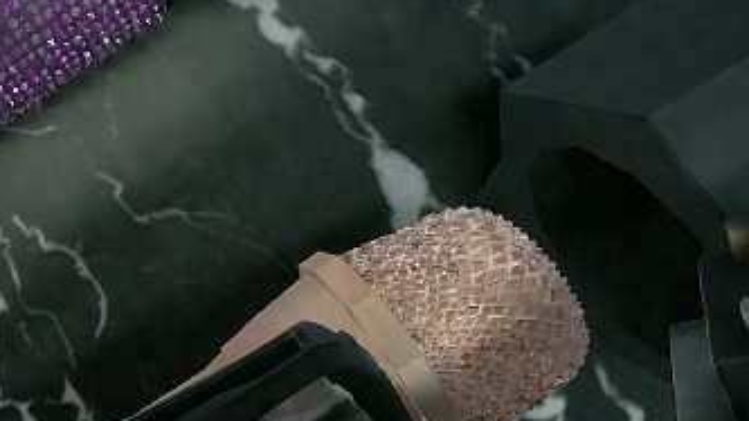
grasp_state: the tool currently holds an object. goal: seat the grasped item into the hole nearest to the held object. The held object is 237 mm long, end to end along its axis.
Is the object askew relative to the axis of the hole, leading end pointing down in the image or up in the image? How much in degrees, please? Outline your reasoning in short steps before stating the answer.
Leading end at (534,274)
20 mm back along its center line: (439,331)
If it were straight, that would be at (438,330)
The difference has a component of 0.4 px down in the image
At about 5.25 px/mm, that's 0.4 / 5.25 = 0.1 mm
Its back end leans asin(0.1 / 20) = 0° that way
Final answer: 0°
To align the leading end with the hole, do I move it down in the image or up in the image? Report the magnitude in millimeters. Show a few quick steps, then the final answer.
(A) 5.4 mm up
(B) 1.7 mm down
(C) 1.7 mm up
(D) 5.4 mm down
Leading end at (534,274), hole at (621,257)
Gap along the axis ≈ 17.4 mm
Pushed straight in, it lands at (622,223)
Its miss has a component of 29.3 px up in the image
Scale that way ≈ 5.44 px/mm
Offset = 29.3 / 5.44 = 5.4 mm
Final answer: D
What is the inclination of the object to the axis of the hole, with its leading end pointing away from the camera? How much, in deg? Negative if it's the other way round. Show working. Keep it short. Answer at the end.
If it were straight, the object would be seen about 72° from end-on
It's seen about 71° from end-on
Its back end leans 72 - 71 = 1° toward the camera, so its leading end points away from the camera
Final answer: +1
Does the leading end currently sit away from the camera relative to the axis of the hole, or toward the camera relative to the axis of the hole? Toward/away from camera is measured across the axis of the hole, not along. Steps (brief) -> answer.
Leading end at (534,274), hole at (621,257)
Gap along the axis ≈ 17.4 mm
Pushed straight in, it lands at (622,223)
Its miss has a component of 22.7 px toward the camera
Scale that way ≈ 2.42 px/mm
Offset = 22.7 / 2.42 = 9.4 mm
Final answer: Toward
